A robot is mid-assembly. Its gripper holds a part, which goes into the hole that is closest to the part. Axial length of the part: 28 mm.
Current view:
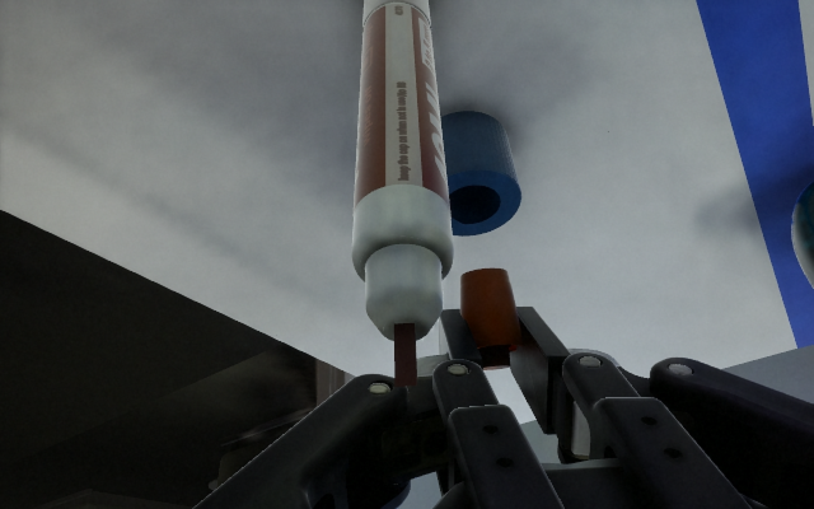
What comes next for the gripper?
Tilt the part's tail end 2.7° right and 17.5° towards the camera, pivoting on its leading end. Shift the part 5 mm towards the camera. Then guide it straight in.
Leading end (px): (483, 275)
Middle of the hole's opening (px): (471, 205)
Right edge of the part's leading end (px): (508, 272)
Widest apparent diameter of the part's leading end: 49 px
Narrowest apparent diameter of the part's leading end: 13 px
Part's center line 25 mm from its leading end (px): (493, 356)
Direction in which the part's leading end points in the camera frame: [-0.07, -0.94, 0.32]
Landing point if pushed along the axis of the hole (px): (473, 214)
